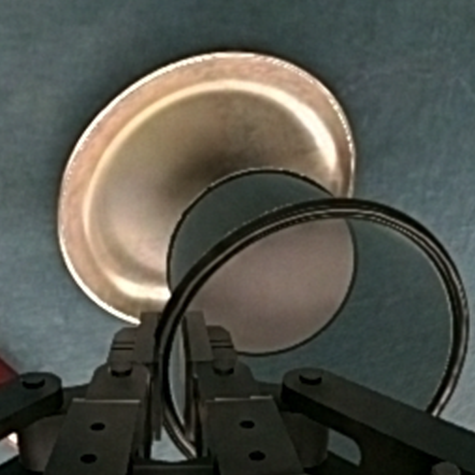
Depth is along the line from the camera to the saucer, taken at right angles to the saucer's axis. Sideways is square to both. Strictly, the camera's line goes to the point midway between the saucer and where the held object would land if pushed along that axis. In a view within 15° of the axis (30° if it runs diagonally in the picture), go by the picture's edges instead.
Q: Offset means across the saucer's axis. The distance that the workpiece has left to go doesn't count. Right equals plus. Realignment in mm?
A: -2.5 mm

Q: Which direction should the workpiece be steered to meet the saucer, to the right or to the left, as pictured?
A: It should be steered to the left.

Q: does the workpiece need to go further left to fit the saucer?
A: yes

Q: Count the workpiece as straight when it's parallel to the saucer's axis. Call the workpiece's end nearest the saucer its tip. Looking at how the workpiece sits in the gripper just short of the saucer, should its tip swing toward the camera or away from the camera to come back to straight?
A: Its tip should swing 25° toward the camera.

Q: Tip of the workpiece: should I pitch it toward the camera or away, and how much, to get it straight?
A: Toward, 25°

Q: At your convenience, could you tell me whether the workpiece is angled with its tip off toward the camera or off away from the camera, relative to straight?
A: Away

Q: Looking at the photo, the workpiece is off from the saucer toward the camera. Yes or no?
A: No

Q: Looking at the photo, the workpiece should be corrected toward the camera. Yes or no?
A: Yes

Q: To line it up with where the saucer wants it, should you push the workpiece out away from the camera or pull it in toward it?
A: Pull in
